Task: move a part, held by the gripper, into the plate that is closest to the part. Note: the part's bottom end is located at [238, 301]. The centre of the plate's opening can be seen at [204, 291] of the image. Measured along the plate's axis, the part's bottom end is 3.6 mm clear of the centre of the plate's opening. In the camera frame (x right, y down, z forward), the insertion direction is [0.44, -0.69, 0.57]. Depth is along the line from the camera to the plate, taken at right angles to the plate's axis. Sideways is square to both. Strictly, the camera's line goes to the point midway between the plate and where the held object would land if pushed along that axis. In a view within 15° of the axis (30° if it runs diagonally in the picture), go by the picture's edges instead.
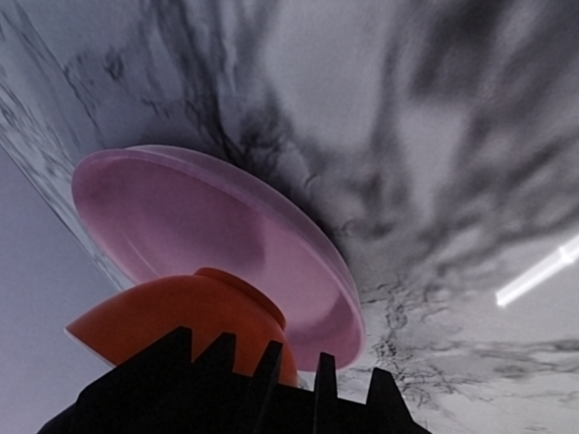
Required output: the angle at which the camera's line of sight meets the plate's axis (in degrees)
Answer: 70°
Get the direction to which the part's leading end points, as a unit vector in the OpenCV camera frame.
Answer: [0.47, -0.71, 0.53]
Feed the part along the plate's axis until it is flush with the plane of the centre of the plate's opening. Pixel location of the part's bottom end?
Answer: [241, 296]
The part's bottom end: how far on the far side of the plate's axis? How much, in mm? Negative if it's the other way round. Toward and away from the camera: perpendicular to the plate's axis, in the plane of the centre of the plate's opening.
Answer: -25.5
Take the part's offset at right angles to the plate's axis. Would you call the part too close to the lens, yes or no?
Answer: Yes
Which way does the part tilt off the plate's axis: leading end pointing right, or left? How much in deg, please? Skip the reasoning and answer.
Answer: right, 1°
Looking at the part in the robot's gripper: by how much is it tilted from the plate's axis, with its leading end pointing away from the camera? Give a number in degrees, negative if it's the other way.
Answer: -3
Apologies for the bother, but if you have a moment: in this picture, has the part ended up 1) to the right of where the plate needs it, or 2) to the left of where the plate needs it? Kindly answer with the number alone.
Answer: 1
